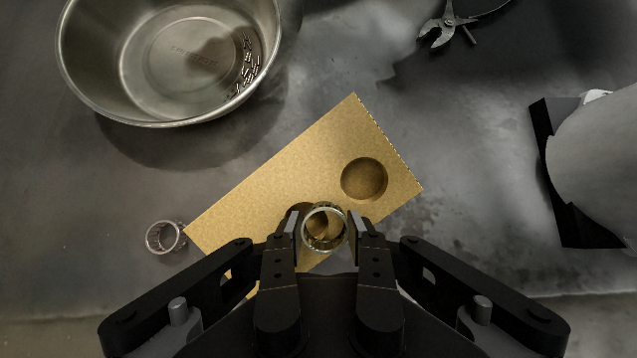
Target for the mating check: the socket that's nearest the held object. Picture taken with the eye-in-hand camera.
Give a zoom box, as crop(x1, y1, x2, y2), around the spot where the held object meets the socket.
crop(270, 170, 400, 300)
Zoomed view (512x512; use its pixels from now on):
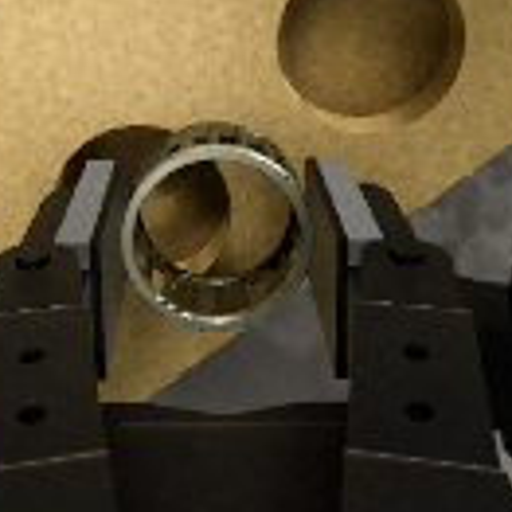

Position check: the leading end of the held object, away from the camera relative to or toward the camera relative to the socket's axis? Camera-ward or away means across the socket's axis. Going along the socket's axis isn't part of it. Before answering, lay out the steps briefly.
Leading end at [215, 205], socket at [141, 211]
Gap along the axis ≈ 1.8 mm
Pushed straight in, it lands at [215, 202]
Its miss has a component of 16.1 px toward the camera
Scale that way ≈ 4.83 px/mm
Offset = 16.1 / 4.83 = 3.3 mm
Final answer: toward

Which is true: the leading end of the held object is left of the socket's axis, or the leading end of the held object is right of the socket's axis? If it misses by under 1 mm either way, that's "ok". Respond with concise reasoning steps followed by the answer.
Leading end at [215, 205], socket at [141, 211]
Gap along the axis ≈ 1.8 mm
Pushed straight in, it lands at [215, 202]
Its miss has a component of 73.2 px right
Scale that way ≈ 5.13 px/mm
Offset = 73.2 / 5.13 = 14.3 mm
Final answer: right

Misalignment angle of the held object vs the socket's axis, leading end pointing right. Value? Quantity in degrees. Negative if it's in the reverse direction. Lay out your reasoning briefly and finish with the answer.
Leading end at [215, 205]
10 mm back along its center line: [216, 224]
If it were straight, that would be at [216, 227]
The difference has a component of 0.0 px left
At about 5.54 px/mm, that's 0.0 / 5.54 = 0.0 mm
Its rear end leans asin(0.0 / 10) = 0° that way
Final answer: 0
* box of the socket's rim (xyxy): [51, 125, 230, 294]
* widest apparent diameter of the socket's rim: 180 px
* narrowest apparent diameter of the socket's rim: 168 px
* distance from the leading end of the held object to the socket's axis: 14.7 mm
